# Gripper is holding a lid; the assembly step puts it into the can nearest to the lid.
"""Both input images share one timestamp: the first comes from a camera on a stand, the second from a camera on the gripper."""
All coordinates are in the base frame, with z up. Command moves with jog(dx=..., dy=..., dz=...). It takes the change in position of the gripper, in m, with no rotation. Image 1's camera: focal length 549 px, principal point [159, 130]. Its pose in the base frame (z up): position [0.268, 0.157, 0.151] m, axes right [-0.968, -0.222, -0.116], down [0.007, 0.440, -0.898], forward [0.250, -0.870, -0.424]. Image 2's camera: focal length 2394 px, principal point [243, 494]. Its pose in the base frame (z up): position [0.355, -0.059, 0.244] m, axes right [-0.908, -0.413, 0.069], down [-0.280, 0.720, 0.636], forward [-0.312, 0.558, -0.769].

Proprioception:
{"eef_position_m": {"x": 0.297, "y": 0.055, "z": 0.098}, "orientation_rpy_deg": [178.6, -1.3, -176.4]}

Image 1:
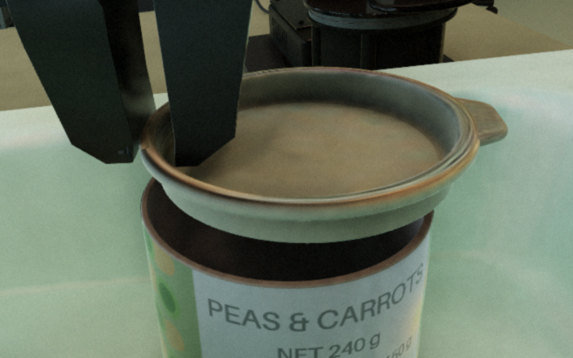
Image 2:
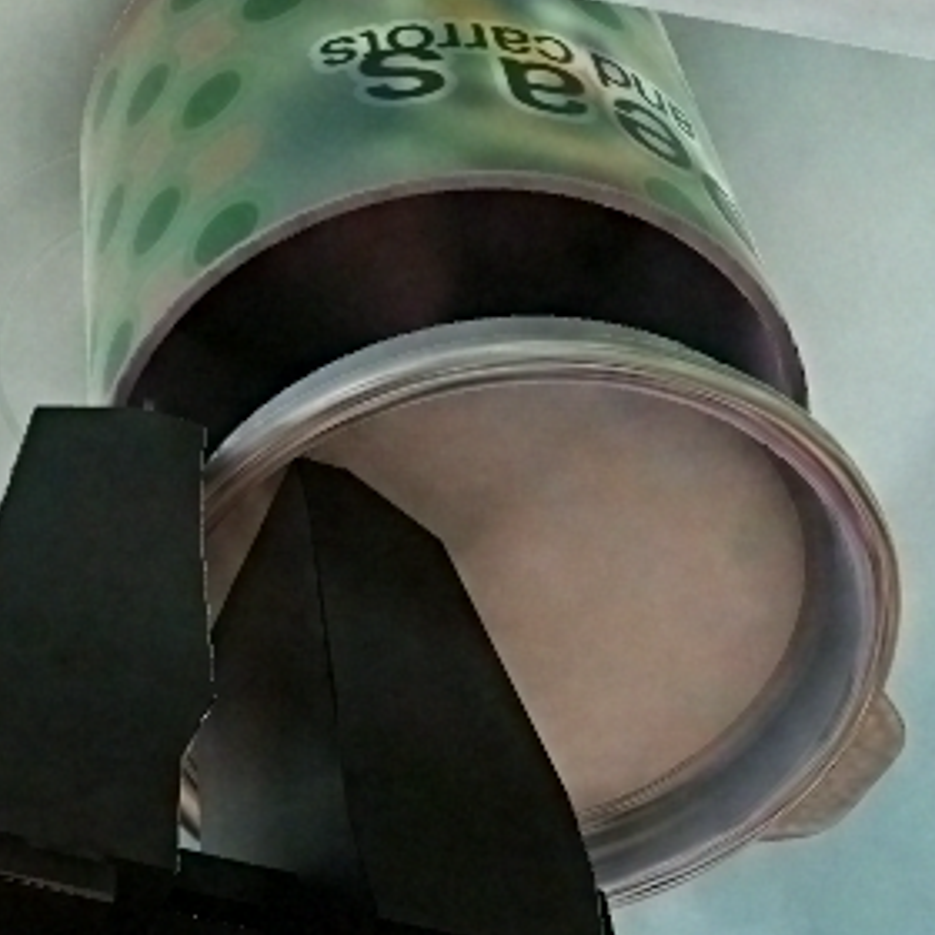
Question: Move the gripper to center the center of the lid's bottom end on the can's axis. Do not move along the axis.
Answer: jog(dx=0.004, dy=-0.003, dz=0.000)
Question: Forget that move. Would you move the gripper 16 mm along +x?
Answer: jog(dx=0.016, dy=0.000, dz=0.000)
